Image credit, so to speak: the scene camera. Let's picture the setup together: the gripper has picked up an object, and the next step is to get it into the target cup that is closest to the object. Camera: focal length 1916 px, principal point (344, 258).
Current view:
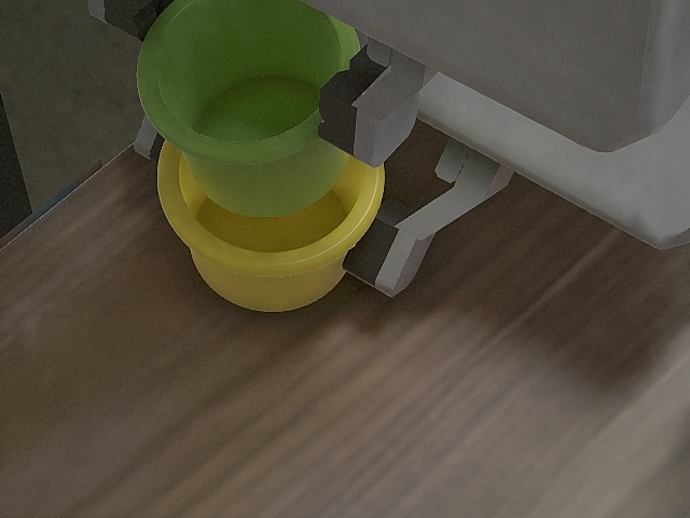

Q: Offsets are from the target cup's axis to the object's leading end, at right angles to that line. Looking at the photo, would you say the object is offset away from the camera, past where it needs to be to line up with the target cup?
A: Yes
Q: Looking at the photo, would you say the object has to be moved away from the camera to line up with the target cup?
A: No
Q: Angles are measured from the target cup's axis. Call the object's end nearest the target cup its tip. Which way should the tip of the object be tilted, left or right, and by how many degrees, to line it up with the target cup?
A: Left, 7 degrees
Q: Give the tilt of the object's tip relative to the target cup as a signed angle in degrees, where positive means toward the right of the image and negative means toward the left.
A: +7°
